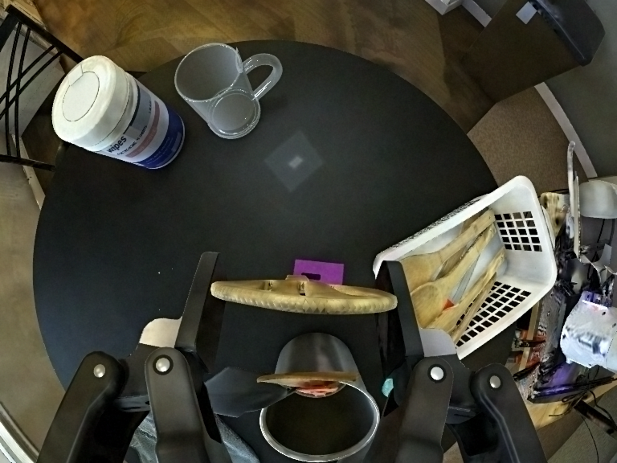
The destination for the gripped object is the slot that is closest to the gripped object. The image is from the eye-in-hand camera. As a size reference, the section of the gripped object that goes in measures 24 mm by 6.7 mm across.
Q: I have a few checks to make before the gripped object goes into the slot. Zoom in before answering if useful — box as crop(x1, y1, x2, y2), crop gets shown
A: crop(250, 220, 350, 320)
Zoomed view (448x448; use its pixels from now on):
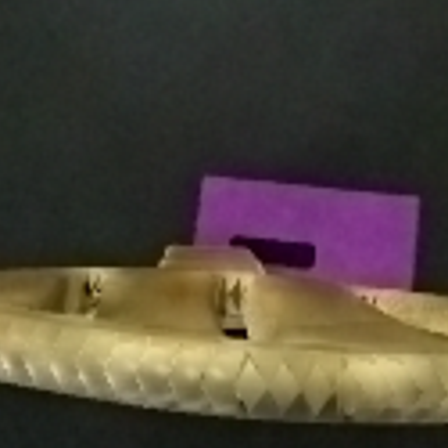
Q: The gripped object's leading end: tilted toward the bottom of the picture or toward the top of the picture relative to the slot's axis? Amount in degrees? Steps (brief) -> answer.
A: Leading end at (208, 257)
50 mm back along its center line: (212, 260)
If it were straight, that would be at (194, 205)
The difference has a component of 52.7 px toward the bottom of the picture
At about 3.92 px/mm, that's 52.7 / 3.92 = 13.4 mm
Its tail end leans asin(13.4 / 50) = 16° that way, so its leading end points toward the top of the picture
Answer: 16° up
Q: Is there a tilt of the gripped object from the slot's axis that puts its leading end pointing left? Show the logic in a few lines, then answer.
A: Leading end at (208, 257)
50 mm back along its center line: (212, 260)
If it were straight, that would be at (194, 205)
The difference has a component of 17.9 px right
At about 4.04 px/mm, that's 17.9 / 4.04 = 4.4 mm
Its tail end leans asin(4.4 / 50) = 5° that way, so its leading end points left
Answer: yes
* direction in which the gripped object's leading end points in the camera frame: [-0.06, 0.14, 0.99]
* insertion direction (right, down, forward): [0.03, 0.41, 0.91]
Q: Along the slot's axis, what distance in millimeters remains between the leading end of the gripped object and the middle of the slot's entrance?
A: Unclear when looking along the axis: about 0 to 33 mm. A look from the side would settle it.
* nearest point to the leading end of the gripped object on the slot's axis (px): (271, 248)
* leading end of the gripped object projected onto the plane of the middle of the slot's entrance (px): (209, 262)
